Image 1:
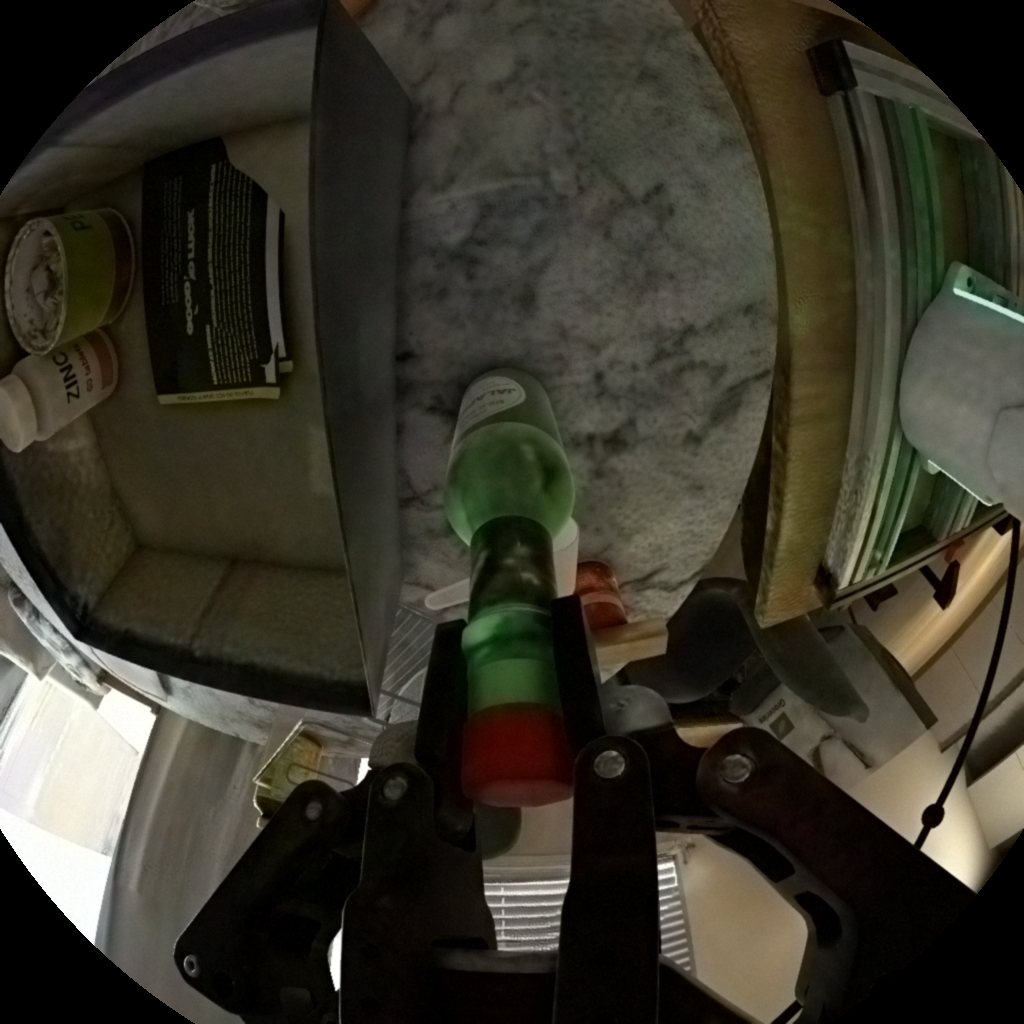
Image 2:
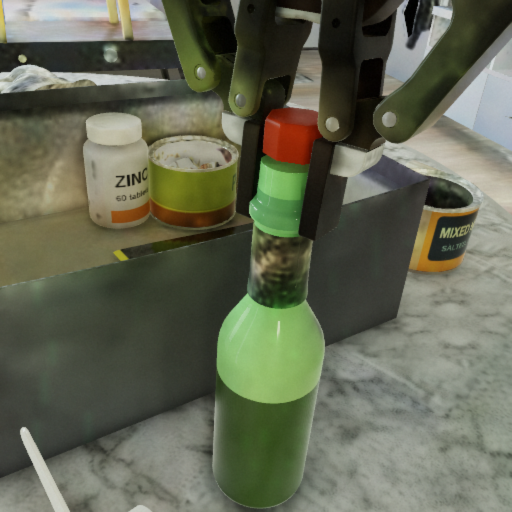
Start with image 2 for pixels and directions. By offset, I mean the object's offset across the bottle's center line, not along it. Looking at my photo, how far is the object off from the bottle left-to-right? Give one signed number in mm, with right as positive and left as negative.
+1.4 mm
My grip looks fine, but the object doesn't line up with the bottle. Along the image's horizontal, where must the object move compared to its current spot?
To the left of it.
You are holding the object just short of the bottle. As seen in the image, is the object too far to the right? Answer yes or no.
Yes
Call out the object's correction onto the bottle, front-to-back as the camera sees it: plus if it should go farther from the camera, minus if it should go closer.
-1.1 mm
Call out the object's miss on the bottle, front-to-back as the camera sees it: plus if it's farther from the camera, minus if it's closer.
+1.1 mm
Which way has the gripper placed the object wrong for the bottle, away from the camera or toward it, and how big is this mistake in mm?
Away from the camera, 1.1 mm.
